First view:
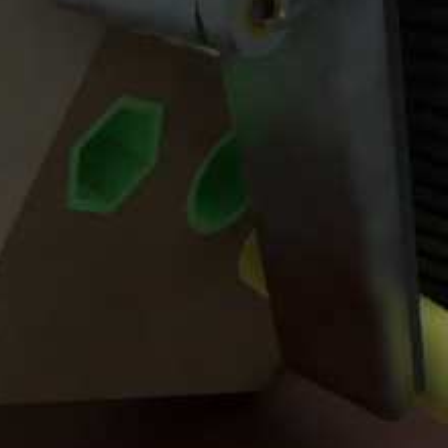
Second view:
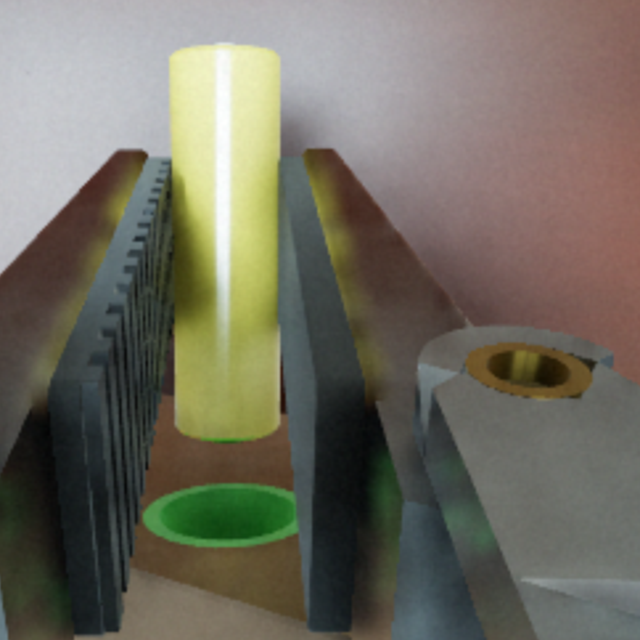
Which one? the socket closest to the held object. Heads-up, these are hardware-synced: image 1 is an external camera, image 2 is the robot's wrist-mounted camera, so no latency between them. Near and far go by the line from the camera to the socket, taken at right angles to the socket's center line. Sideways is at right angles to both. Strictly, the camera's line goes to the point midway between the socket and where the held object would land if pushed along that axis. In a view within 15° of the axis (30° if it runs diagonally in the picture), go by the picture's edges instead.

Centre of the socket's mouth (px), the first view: (231, 178)
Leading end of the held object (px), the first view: (259, 240)
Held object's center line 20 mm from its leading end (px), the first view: (357, 306)
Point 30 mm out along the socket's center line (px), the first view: (384, 272)
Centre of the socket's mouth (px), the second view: (228, 512)
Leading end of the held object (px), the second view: (227, 438)
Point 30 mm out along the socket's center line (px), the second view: (221, 274)
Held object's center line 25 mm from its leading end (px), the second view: (226, 252)
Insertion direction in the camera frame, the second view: [0.02, 0.98, 0.18]
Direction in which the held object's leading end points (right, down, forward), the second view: [0.00, 0.98, 0.17]
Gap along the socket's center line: 6.9 mm
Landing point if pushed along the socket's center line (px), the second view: (229, 486)
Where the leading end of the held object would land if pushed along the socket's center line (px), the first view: (227, 220)

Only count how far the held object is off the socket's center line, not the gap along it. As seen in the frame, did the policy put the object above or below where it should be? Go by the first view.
Below

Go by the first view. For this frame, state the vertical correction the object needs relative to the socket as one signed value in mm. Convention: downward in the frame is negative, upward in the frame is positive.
+6.3 mm

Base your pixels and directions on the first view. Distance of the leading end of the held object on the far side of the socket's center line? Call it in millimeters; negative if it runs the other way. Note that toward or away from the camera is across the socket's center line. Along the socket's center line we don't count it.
6.9

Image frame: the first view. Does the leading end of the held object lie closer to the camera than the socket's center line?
No

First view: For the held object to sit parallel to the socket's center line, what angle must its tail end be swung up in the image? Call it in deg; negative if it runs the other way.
1
